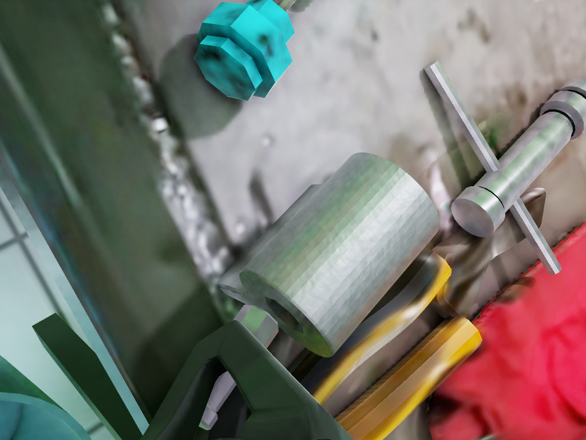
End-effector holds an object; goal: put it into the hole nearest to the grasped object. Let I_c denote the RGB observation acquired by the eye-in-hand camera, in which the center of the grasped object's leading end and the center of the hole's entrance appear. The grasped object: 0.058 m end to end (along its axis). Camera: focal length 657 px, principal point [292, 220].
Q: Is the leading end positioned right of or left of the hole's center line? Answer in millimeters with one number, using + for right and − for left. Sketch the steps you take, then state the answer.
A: Leading end at [262, 316], hole at [284, 315]
Gap along the axis ≈ 3.4 mm
Pushed straight in, it lands at [270, 307]
Its miss has a component of 15.0 px left
Scale that way ≈ 3.57 px/mm
Offset = 15.0 / 3.57 = 4.2 mm
So: -4.2
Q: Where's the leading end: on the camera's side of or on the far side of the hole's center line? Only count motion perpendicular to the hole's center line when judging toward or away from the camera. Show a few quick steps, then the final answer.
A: Leading end at [262, 316], hole at [284, 315]
Gap along the axis ≈ 3.4 mm
Pushed straight in, it lands at [270, 307]
Its miss has a component of 3.3 px away from the camera
Scale that way ≈ 0.76 px/mm
Offset = 3.3 / 0.76 = 4.3 mm
So: far side
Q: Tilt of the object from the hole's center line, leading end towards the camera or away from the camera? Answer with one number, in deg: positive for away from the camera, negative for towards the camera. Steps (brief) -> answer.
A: If it were straight, the object would be seen about 79° from end-on
It's seen about 73° from end-on
Its rear end leans 79 - 73 = 6° towards the camera, so its leading end points away from the camera
So: +6
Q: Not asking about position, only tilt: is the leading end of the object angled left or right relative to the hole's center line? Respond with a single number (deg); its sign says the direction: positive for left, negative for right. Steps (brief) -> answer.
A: Leading end at [262, 316]
20 mm back along its center line: [221, 374]
If it were straight, that would be at [213, 369]
The difference has a component of 8.7 px right
At about 3.7 px/mm, that's 8.7 / 3.7 = 2.4 mm
Its rear end leans asin(2.4 / 20) = 7° that way, so its leading end points left
So: +7
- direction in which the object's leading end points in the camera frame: [0.54, -0.72, 0.43]
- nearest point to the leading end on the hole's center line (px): [275, 324]
